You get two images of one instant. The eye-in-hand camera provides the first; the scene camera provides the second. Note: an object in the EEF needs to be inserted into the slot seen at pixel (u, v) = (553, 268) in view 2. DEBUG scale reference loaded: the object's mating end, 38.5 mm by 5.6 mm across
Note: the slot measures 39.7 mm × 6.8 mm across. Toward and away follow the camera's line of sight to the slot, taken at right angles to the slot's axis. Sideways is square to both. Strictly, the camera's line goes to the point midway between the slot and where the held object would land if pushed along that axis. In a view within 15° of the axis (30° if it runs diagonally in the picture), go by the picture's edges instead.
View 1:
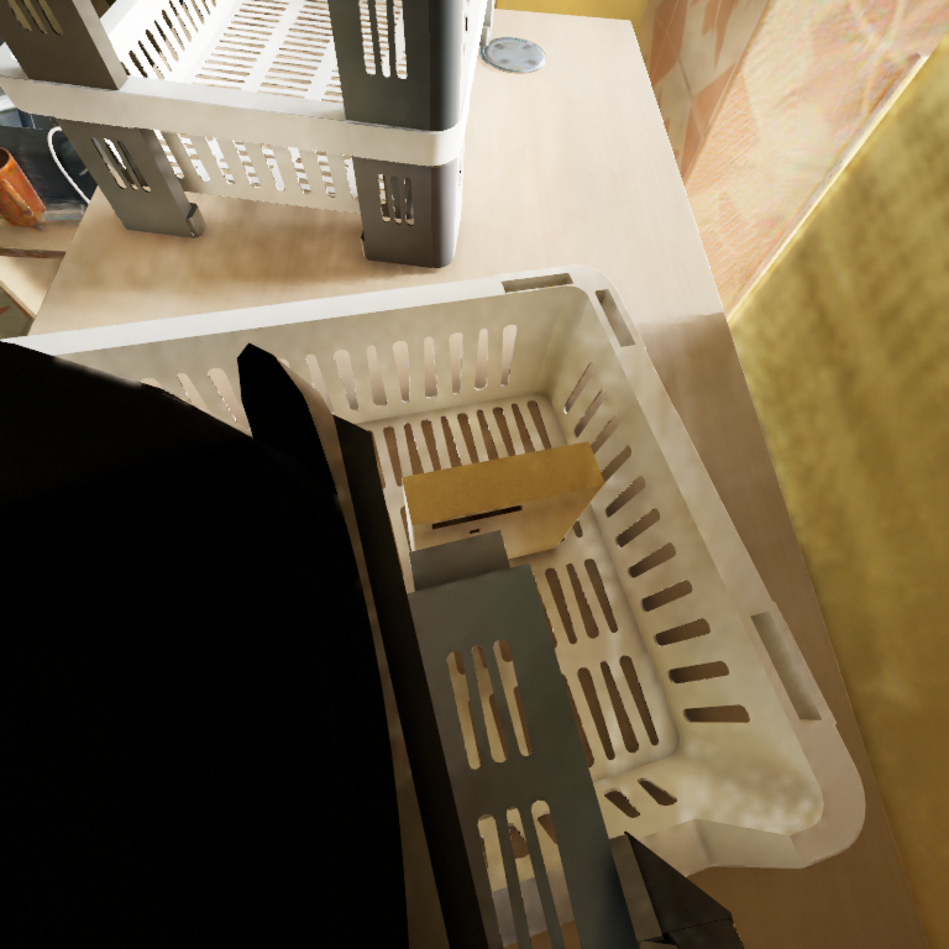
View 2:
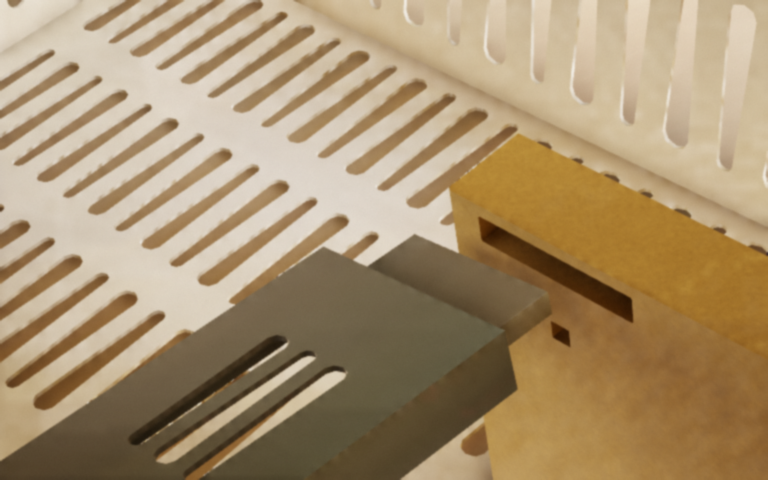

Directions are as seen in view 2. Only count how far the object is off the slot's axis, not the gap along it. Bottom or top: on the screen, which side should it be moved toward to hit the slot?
bottom
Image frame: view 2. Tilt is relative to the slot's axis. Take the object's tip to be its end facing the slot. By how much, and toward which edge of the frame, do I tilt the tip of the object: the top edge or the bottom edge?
3° toward the top edge
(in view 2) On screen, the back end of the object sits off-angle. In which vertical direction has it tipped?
Up
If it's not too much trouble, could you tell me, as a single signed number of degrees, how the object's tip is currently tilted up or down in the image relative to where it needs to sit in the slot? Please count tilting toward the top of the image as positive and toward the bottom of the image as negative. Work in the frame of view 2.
-3°
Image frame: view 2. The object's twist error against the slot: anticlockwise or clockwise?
The twist error is anticlockwise.
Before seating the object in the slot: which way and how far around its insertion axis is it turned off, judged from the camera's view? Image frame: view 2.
counterclockwise 9°
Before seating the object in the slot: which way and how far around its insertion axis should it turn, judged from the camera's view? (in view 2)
clockwise 9°
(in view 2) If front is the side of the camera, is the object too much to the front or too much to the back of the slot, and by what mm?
Too much to the back, 8.5 mm.
